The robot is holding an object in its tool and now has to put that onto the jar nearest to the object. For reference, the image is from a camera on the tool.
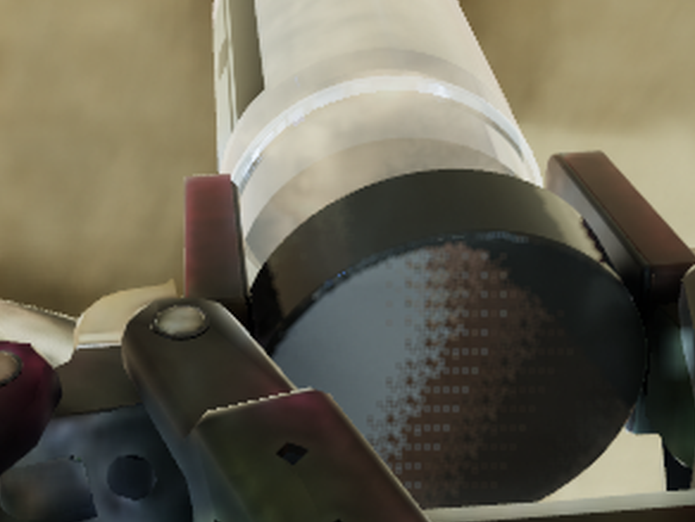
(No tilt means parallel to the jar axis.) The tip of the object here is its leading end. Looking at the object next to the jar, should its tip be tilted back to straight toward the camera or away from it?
Its tip should be tilted back away from the camera.

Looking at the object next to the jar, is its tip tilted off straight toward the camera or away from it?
Its tip is tilted off toward the camera.

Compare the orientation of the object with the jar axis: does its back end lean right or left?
Right

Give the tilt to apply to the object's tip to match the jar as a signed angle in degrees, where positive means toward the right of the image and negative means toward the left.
+4°

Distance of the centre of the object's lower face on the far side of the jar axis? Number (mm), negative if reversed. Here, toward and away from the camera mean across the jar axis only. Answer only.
2

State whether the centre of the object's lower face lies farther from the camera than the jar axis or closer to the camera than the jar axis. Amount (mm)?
2 mm farther

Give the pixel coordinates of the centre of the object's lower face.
(424, 327)

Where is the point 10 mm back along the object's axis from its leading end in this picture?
(444, 384)

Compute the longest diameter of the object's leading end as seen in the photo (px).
381

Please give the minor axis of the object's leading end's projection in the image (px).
283

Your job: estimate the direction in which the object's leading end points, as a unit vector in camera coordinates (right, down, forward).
[-0.09, -0.58, 0.81]

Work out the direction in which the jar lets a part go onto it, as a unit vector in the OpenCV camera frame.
[-0.01, -0.53, 0.85]

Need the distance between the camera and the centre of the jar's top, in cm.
15.3 cm

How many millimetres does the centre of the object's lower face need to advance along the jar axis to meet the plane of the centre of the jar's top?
8 mm

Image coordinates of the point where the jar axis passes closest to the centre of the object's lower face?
(404, 316)

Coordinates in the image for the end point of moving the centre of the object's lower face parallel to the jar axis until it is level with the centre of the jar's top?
(415, 290)
